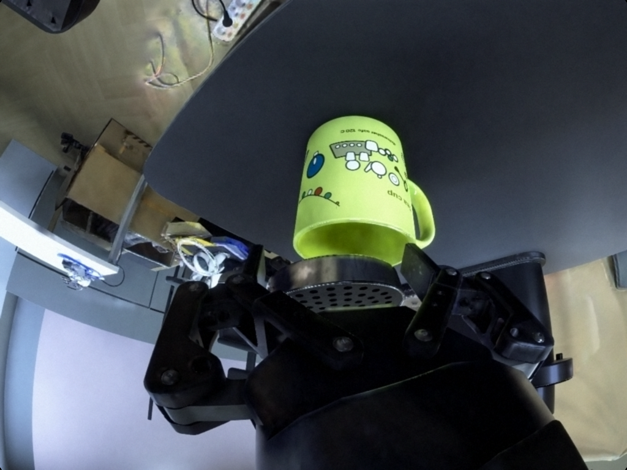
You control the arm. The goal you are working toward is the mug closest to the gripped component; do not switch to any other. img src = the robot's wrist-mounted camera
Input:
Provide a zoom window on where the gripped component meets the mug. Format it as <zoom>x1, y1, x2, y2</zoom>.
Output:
<zoom>190, 50, 500, 360</zoom>
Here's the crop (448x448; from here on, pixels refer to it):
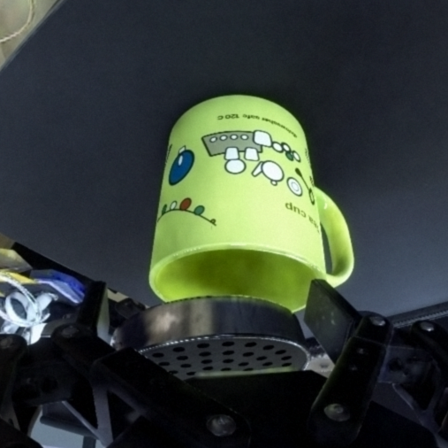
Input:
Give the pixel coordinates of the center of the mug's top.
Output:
[238, 290]
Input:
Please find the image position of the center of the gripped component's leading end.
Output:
[206, 340]
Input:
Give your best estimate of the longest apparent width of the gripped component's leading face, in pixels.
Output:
188 px
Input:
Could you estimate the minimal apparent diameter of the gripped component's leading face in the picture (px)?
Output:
77 px
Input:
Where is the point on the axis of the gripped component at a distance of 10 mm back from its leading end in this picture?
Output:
[208, 360]
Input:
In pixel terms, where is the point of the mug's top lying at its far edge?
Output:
[234, 320]
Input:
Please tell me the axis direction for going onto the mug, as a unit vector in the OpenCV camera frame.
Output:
[0.08, -0.89, 0.45]
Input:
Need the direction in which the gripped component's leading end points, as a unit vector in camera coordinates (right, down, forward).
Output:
[-0.06, -0.83, 0.56]
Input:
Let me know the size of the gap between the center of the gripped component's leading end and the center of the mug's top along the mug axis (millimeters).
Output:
25.7 mm
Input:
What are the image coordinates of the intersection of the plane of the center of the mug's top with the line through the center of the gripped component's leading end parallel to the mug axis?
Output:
[208, 289]
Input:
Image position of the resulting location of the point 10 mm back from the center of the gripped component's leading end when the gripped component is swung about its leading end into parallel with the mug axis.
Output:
[204, 361]
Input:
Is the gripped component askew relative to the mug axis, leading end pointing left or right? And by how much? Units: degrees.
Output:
Left, 9 degrees
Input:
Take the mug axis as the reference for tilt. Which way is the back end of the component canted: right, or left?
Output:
It's canted right.
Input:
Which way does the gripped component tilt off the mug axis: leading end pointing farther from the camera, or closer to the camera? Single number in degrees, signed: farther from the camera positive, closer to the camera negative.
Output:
6
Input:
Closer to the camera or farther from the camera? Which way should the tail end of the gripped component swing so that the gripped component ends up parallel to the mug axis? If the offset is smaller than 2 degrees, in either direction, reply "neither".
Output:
Farther
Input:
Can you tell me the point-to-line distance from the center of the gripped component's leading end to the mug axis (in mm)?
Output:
14.2 mm
